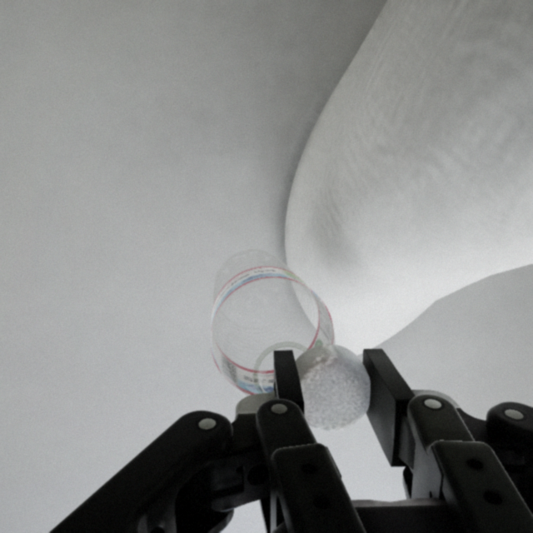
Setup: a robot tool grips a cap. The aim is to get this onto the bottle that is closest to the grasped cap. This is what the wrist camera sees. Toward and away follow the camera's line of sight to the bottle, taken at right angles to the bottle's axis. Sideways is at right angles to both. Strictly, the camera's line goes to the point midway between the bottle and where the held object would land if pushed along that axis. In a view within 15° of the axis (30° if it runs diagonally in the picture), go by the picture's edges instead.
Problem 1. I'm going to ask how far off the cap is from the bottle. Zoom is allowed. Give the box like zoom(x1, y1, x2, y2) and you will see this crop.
zoom(210, 300, 390, 480)
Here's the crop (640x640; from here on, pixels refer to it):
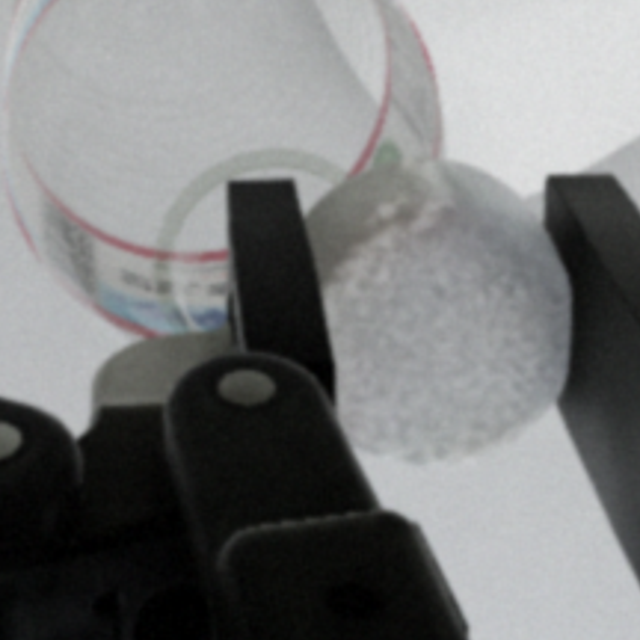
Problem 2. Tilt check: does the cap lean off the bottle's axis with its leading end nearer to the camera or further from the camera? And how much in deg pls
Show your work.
Leading end at x=416, y=287
10 mm back along its center line: x=434, y=335
If it were straight, that would be at x=441, y=329
The difference has a component of 2.2 px further from the camera
At about 9.68 px/mm, that's 2.2 / 9.68 = 0.2 mm
Its back end leans asin(0.2 / 10) = 1° that way, so its leading end points nearer to the camera
Final answer: nearer, 1°
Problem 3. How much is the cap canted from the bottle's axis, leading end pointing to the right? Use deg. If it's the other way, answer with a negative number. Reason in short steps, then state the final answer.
Leading end at x=416, y=287
10 mm back along its center line: x=434, y=335
If it were straight, that would be at x=441, y=329
The difference has a component of 8.7 px to the left
At about 10.48 px/mm, that's 8.7 / 10.48 = 0.8 mm
Its back end leans asin(0.8 / 10) = 5° that way, so its leading end points to the right
Final answer: 5
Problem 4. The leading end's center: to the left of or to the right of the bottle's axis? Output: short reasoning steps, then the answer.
Leading end at x=416, y=287, bottle at x=286, y=302
Gap along the axis ≈ 14.6 mm
Pushed straight on, it lands at x=385, y=233
Its miss has a component of 118.3 px to the right
Scale that way ≈ 9.07 px/mm
Offset = 118.3 / 9.07 = 13.0 mm
Final answer: right
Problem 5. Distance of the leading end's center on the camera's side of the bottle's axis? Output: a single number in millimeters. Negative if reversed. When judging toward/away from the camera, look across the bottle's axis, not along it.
2.2
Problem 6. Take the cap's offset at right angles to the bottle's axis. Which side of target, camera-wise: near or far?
Near.
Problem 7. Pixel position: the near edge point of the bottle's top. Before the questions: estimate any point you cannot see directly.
x=244, y=215
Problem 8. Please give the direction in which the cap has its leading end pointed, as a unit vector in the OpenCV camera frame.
[-0.04, -0.21, 0.98]
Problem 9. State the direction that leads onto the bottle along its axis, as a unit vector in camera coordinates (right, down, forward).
[-0.11, -0.16, 0.98]
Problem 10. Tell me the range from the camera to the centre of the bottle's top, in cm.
18.4 cm
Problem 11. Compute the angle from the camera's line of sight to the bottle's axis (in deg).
25°
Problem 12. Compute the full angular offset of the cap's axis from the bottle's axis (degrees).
5°
